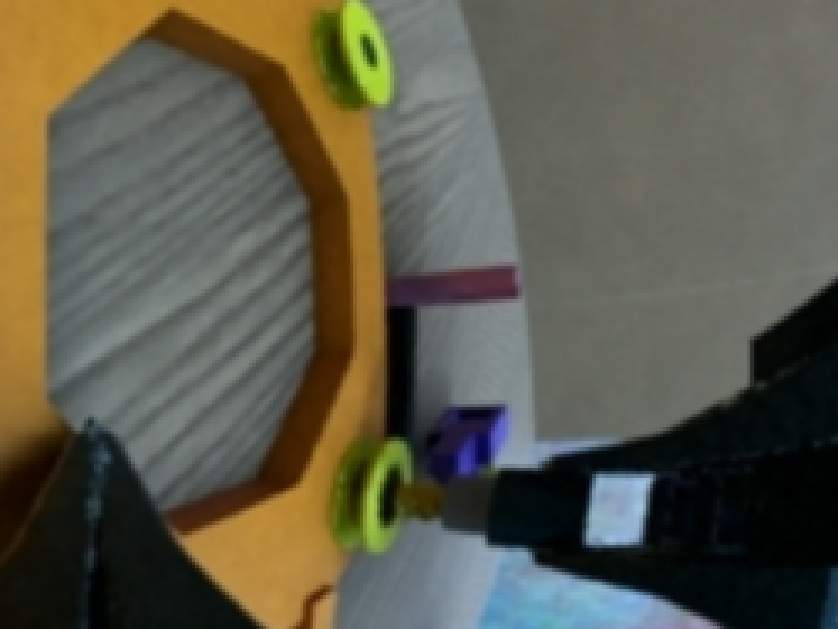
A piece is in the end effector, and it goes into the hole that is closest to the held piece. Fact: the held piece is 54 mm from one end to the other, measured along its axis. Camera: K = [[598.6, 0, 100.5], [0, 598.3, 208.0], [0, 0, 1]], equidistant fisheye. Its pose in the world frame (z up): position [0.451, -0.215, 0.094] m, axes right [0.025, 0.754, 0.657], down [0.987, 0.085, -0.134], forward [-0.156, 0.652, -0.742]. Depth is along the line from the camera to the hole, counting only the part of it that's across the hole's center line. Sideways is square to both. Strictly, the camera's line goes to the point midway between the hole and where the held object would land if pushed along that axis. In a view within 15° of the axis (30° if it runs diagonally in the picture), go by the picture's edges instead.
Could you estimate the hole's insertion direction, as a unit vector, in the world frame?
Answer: [0.00, 0.00, -1.00]

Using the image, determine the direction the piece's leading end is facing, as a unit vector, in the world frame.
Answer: [-0.02, -0.01, -1.00]

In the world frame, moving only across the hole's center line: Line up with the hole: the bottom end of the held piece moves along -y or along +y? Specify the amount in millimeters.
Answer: 5.7 mm +y

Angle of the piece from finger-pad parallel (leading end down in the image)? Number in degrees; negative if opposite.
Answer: 0

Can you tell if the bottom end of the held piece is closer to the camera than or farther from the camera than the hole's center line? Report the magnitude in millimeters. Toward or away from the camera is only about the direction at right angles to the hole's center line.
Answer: Hard to tell from this view: somewhere between 14.0 mm closer and 1.0 mm closer. A closer look or another angle would help.

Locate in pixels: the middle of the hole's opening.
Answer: (391, 496)

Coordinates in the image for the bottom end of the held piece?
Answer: (399, 496)

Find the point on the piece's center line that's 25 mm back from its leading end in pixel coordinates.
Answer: (485, 505)

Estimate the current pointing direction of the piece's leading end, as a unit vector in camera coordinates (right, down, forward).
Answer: [-0.66, 0.11, 0.74]

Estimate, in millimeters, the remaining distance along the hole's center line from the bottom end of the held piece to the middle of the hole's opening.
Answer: 4.6 mm

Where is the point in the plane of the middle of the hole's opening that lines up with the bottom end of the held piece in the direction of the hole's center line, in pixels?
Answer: (384, 494)

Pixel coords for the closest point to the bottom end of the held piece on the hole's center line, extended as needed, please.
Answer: (406, 498)
